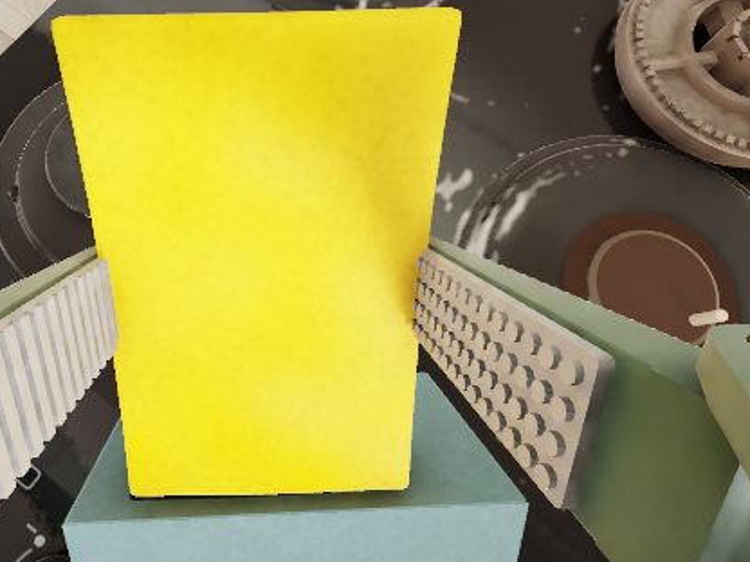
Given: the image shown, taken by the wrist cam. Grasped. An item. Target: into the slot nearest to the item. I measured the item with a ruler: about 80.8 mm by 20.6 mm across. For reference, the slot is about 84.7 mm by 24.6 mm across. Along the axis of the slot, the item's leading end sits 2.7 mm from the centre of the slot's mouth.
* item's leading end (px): [269, 472]
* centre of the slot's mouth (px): [269, 467]
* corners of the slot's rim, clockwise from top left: [146, 449], [389, 438], [413, 489], [125, 503]
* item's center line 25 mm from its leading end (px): [267, 401]
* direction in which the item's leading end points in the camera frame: [0.02, 0.94, 0.34]
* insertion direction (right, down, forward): [0.04, 0.94, 0.34]
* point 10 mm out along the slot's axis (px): [267, 441]
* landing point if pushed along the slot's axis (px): [269, 479]
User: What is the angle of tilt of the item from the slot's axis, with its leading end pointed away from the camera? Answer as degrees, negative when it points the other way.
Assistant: 0
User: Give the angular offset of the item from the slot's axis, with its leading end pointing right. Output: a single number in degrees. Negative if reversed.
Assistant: -1
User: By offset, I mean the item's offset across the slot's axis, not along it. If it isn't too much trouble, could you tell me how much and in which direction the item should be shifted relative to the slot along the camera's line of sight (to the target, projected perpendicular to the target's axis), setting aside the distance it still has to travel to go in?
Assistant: 5.4 mm away from the camera
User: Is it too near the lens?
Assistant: Yes
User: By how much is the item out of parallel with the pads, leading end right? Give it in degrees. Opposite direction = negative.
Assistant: 0
